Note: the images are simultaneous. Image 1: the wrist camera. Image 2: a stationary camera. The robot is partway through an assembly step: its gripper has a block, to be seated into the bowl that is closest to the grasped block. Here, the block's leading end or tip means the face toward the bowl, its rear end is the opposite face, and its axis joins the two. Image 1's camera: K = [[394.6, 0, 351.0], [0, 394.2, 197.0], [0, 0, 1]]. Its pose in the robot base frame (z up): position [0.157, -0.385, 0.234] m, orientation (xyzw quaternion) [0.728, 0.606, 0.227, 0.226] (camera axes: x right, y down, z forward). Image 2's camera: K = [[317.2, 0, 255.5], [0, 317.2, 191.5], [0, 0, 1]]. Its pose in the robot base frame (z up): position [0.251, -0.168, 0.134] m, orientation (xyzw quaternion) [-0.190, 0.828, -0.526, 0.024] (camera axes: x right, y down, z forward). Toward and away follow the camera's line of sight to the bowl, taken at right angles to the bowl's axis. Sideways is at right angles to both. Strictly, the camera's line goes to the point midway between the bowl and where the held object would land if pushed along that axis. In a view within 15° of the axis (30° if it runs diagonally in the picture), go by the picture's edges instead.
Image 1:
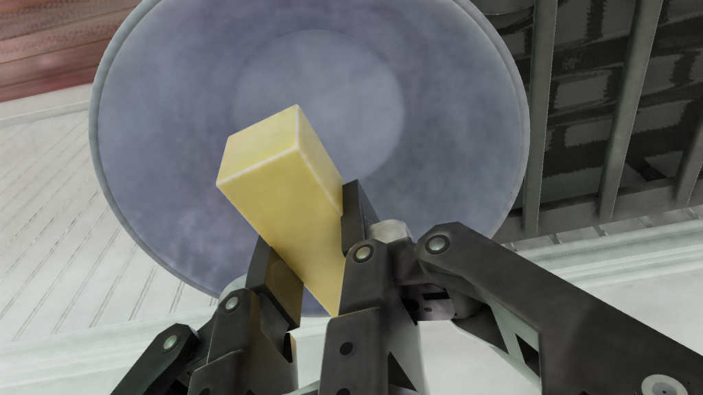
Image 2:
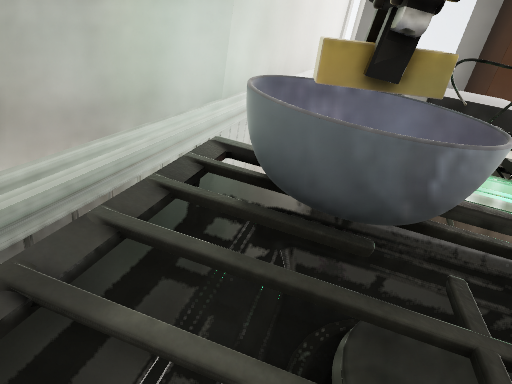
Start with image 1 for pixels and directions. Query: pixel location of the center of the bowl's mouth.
(319, 187)

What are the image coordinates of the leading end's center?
(318, 203)

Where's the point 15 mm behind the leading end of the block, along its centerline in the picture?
(320, 230)

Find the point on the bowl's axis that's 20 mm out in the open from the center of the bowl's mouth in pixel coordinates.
(318, 219)

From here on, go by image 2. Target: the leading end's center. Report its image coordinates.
(373, 87)

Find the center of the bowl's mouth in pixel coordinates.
(369, 103)

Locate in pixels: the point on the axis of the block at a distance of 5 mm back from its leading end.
(376, 80)

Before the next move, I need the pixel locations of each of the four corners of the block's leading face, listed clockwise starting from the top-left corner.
(312, 77), (427, 91), (443, 100), (315, 83)

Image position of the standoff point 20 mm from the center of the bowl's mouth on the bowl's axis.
(379, 72)

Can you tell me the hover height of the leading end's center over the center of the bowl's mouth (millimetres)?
10.1

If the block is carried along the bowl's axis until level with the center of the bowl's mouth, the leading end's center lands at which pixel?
(369, 102)

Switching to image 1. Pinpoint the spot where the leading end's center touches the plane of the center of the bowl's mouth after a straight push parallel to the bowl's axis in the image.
(319, 188)

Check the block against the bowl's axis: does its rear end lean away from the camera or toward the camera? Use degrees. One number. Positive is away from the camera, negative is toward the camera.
+1

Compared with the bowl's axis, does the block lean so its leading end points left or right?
Left

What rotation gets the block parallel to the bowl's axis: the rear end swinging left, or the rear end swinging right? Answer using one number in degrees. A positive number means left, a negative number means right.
+3
